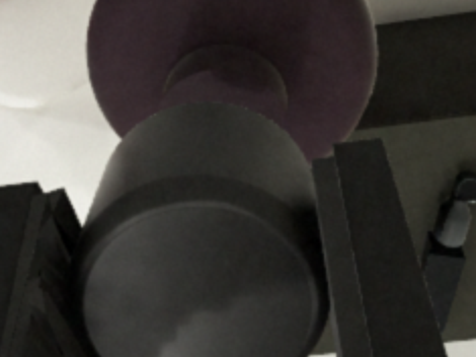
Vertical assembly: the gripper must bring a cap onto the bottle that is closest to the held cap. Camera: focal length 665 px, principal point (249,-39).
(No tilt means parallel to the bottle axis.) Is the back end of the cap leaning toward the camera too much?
Yes
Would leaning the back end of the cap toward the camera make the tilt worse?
Yes
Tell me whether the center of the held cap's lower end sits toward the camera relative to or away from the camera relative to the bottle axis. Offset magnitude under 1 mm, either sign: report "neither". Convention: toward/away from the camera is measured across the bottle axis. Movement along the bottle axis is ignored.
toward
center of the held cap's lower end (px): (208,199)
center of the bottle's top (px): (221,129)
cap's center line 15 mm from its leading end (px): (202,263)
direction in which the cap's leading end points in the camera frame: [-0.01, -0.23, 0.97]
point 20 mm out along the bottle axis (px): (212,195)
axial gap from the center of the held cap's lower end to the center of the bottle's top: 25.1 mm
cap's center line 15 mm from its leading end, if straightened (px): (197,270)
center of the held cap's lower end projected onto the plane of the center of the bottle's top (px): (220,115)
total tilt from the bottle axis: 5 degrees
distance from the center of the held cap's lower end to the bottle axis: 3.1 mm
